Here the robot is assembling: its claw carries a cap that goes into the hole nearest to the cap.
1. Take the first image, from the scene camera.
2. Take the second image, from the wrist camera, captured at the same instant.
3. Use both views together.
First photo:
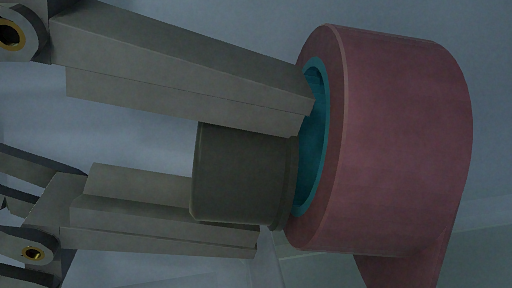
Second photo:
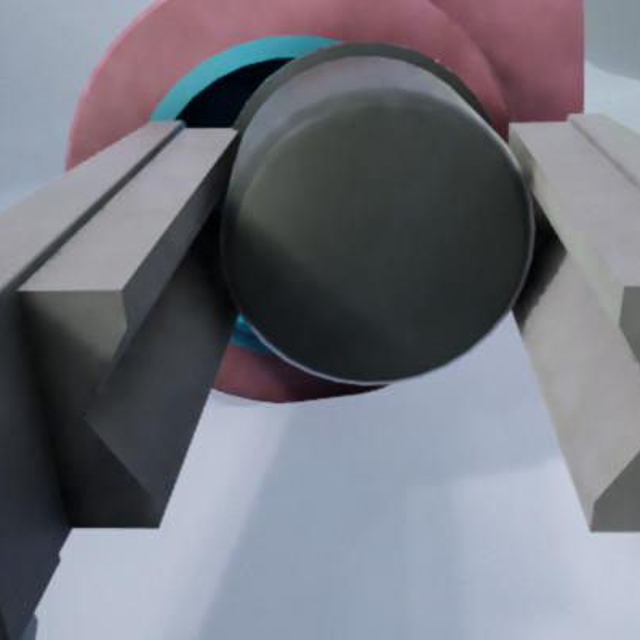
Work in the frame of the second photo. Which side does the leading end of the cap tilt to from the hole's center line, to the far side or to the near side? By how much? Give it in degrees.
0.1 degrees to the far side

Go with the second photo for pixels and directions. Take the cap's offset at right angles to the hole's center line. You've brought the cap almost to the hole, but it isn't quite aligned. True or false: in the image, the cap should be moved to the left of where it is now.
True

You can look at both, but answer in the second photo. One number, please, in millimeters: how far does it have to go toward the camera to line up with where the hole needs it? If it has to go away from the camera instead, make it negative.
-3.8 mm

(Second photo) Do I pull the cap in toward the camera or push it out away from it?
Push it out away from the camera, 3.8 mm.
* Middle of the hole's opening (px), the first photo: [301, 136]
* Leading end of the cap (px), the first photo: [281, 167]
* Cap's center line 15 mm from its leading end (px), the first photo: [232, 162]
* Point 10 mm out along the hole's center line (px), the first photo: [269, 133]
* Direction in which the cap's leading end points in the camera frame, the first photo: [0.99, 0.10, 0.13]
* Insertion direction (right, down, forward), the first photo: [0.98, 0.11, 0.14]
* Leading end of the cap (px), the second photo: [361, 187]
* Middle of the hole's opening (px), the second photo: [298, 210]
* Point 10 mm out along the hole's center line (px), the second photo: [298, 234]
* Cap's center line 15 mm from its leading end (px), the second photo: [371, 222]
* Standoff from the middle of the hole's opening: 4.7 mm
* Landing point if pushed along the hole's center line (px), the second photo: [359, 177]
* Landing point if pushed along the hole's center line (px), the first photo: [296, 169]
